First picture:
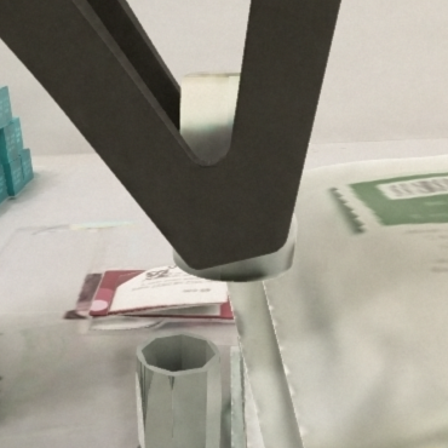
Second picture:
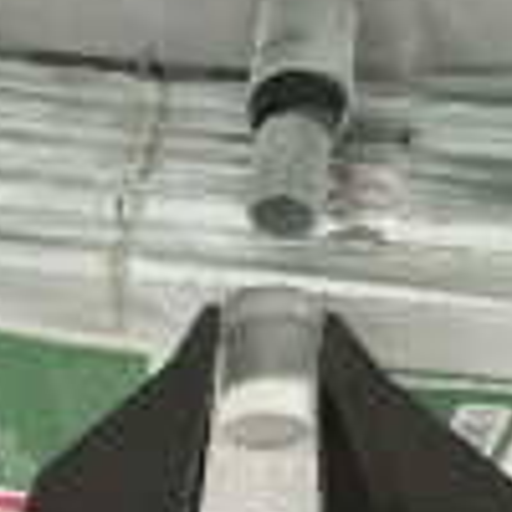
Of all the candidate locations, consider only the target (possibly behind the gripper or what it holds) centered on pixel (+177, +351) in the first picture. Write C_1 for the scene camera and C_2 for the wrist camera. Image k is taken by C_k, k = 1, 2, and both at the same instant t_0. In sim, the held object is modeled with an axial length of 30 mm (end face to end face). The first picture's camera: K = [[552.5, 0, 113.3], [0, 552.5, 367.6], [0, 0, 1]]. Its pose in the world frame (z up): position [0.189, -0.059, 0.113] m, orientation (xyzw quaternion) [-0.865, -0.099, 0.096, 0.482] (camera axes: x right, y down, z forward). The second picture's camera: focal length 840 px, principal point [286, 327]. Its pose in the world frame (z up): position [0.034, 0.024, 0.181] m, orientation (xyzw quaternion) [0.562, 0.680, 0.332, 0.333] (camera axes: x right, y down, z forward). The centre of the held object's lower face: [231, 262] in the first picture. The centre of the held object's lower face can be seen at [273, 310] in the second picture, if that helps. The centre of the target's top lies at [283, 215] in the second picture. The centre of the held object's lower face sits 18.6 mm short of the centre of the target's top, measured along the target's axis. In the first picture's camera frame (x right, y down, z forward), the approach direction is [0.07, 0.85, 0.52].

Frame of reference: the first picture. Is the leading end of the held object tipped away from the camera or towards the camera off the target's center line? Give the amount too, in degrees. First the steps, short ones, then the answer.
If it were straight, the held object would be seen about 69° from end-on
It's seen about 71° from end-on
Its rear end leans 71 - 69 = 2° away from the camera, so its leading end points towards the camera
So: towards, 2°
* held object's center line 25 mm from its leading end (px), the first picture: [238, 105]
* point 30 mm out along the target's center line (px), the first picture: [175, 197]
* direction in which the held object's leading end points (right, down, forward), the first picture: [0.06, 0.87, 0.49]
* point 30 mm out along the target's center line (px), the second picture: [271, 329]
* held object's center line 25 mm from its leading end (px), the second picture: [266, 412]
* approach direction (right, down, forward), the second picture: [0.08, -0.83, 0.56]
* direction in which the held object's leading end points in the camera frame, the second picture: [0.04, -0.83, 0.55]
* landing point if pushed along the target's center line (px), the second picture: [280, 243]
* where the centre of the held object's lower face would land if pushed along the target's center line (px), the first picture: [227, 353]
